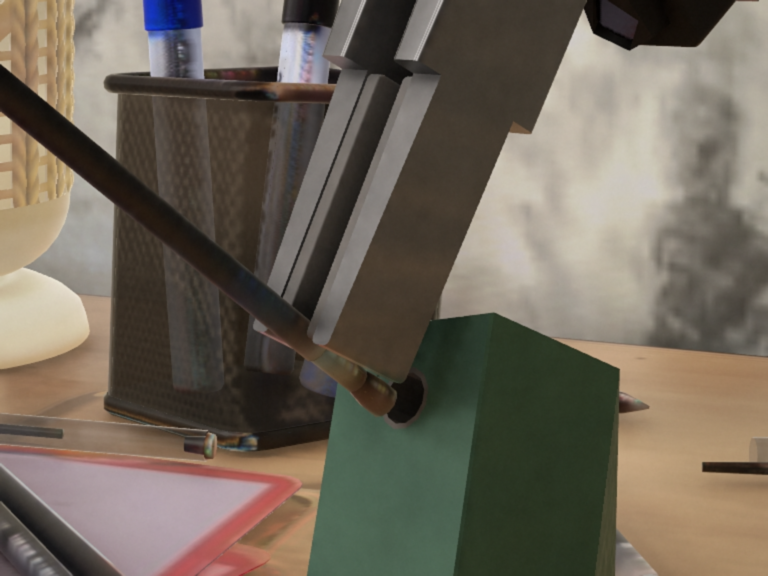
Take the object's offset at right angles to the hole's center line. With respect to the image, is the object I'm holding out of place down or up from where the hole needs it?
down
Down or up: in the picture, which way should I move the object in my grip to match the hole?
up
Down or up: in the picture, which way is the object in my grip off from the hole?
down
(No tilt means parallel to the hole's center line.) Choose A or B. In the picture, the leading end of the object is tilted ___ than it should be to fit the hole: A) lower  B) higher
A
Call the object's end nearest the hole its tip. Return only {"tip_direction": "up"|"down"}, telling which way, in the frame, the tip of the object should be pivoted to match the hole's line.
{"tip_direction": "up"}
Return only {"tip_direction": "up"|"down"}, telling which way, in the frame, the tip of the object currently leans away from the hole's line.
{"tip_direction": "down"}
